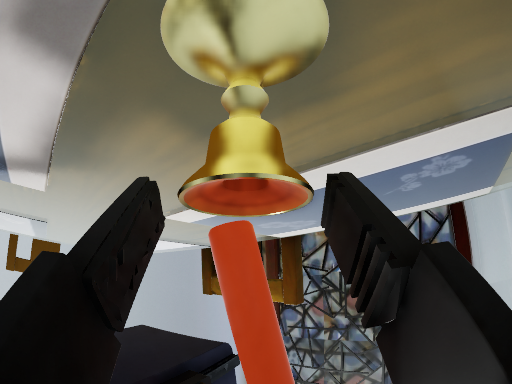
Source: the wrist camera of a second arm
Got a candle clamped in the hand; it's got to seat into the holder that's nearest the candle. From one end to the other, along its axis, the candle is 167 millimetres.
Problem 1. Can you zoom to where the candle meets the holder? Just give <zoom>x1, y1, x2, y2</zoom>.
<zoom>90, 74, 400, 384</zoom>
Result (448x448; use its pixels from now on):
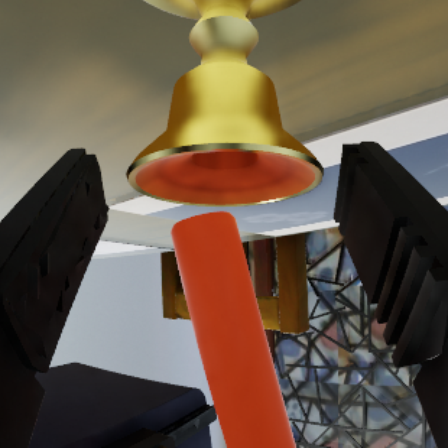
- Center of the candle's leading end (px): (201, 220)
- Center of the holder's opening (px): (225, 185)
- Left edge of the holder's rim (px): (140, 185)
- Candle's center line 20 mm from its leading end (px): (229, 333)
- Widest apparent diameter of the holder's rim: 173 px
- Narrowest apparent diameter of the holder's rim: 51 px
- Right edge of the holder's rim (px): (309, 184)
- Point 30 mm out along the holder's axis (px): (229, 356)
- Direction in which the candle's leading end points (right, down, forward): [-0.25, -0.92, 0.31]
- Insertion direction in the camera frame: [-0.03, -0.95, 0.32]
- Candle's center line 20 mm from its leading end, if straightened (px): (203, 336)
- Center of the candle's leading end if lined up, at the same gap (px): (225, 220)
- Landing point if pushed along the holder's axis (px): (201, 185)
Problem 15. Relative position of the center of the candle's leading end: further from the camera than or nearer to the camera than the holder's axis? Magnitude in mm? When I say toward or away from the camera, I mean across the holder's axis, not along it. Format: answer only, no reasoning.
0 mm
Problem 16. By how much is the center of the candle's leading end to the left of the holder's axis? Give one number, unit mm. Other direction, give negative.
4
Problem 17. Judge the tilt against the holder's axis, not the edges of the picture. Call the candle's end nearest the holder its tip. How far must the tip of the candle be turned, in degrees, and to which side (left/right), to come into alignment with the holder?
13 degrees, right
